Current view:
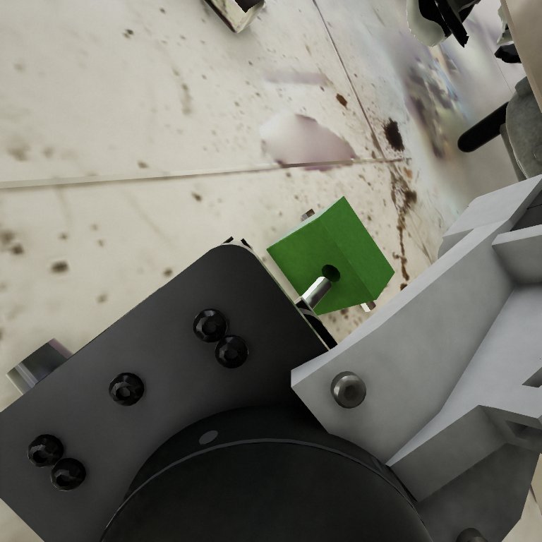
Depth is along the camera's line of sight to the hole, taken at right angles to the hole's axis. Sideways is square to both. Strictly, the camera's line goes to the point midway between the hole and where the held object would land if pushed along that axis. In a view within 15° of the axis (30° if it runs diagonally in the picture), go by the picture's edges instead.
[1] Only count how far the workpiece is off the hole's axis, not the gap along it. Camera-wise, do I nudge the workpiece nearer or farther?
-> nearer
